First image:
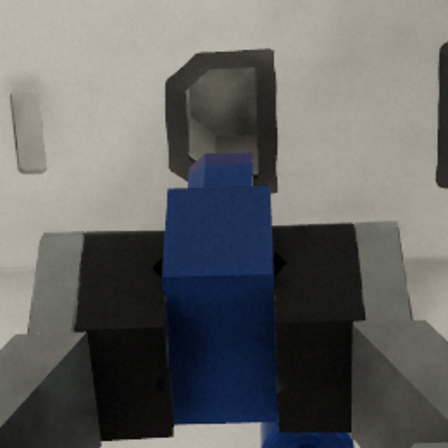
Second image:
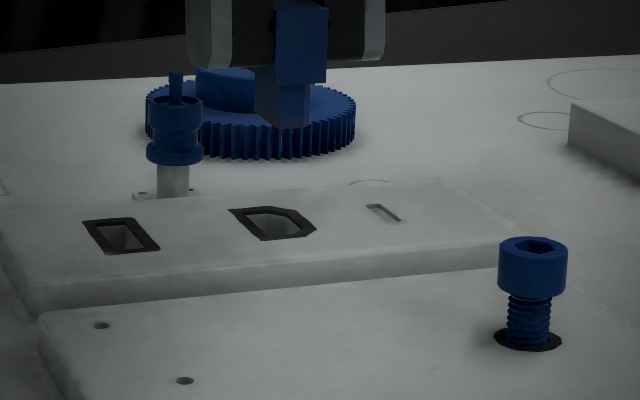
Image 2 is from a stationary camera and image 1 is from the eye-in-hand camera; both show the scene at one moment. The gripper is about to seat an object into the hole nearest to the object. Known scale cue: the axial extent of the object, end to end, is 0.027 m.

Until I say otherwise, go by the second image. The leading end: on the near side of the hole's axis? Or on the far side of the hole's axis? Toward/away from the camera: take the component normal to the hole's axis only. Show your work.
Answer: The second image: leading end at (282, 119), hole at (274, 222)
The first image: leading end at (222, 208), hole at (222, 124)
Let g be the gap along the axis, d the offset away from the second image's camera, and s the offset to the right in the second image
s ≈ 1.0 mm
In the second image it looks 23.1 mm out along the axis: 0.95 g + 0.31 d = 23.1
In the first image it looks 10.6 mm out along the axis: 0.53 g + 0.81 d - 0.26 s = 10.6
Solving: g = 25.4 mm, d = -3.2 mm
=> Near side
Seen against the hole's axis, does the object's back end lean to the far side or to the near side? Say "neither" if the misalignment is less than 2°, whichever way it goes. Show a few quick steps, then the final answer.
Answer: If it were straight, the object would be seen about 75° from end-on
It's seen about 76° from end-on
Its back end leans 76 - 75 = 1° to the far side, so its leading end points to the near side
=> neither
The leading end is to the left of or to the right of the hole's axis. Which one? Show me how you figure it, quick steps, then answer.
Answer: Leading end at (282, 119), hole at (274, 222)
Gap along the axis ≈ 25.4 mm
Pushed straight in, it lands at (279, 226)
Its miss has a component of 4.4 px right
Scale that way ≈ 4.34 px/mm
Offset = 4.4 / 4.34 = 1.0 mm
=> Right
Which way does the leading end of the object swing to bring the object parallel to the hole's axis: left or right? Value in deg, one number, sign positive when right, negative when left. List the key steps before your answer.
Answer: Leading end at (282, 119)
20 mm back along its center line: (284, 31)
If it were straight, that would be at (285, 31)
The difference has a component of 0.2 px left
At about 4.52 px/mm, that's 0.2 / 4.52 = 0.0 mm
Its back end leans asin(0.0 / 20) = 0° that way
=> 0
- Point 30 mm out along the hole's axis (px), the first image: (221, 253)
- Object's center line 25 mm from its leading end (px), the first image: (221, 341)
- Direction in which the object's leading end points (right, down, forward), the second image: [-0.03, 0.96, 0.29]
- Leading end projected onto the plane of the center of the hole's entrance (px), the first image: (222, 103)
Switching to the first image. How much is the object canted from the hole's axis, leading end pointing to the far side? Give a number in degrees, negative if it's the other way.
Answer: -1
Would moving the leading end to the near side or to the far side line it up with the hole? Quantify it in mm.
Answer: Far side, 3.5 mm
